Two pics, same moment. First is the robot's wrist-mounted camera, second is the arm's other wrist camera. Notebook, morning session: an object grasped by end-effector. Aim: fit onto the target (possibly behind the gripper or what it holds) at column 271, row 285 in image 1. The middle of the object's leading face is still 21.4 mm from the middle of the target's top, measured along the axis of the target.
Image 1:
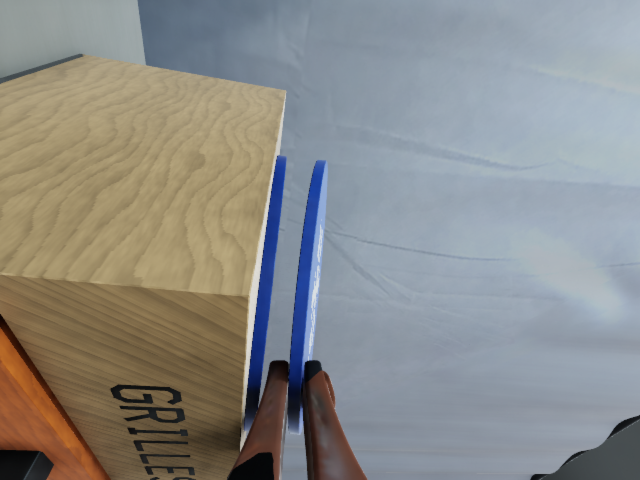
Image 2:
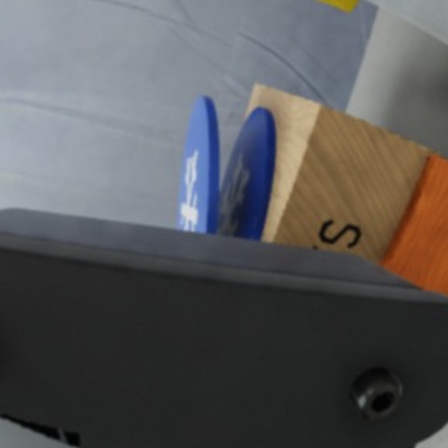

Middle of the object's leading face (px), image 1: [307, 288]
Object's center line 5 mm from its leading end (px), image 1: [316, 289]
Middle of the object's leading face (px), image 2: [195, 212]
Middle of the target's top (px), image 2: [227, 217]
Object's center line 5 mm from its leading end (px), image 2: [187, 212]
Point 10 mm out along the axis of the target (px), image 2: [213, 213]
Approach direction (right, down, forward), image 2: [0.97, 0.22, 0.13]
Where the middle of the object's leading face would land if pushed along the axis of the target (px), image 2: [227, 220]
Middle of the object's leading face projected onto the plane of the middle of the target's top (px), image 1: [271, 284]

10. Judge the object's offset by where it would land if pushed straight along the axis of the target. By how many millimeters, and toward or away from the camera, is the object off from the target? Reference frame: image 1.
1.9 mm toward the camera.

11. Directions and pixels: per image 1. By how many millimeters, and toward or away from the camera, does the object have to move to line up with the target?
1.9 mm away from the camera.

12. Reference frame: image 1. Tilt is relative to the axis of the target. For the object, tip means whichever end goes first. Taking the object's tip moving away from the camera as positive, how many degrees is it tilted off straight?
10°

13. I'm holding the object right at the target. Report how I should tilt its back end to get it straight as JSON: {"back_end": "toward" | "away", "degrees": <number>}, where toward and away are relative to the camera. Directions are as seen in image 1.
{"back_end": "away", "degrees": 10}

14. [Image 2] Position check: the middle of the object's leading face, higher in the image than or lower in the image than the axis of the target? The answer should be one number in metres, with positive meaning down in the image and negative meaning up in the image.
0.0018

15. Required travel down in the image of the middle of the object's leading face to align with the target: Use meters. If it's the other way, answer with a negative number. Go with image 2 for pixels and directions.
-0.0018

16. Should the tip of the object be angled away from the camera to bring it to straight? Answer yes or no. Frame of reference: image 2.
no

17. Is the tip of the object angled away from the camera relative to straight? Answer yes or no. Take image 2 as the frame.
yes
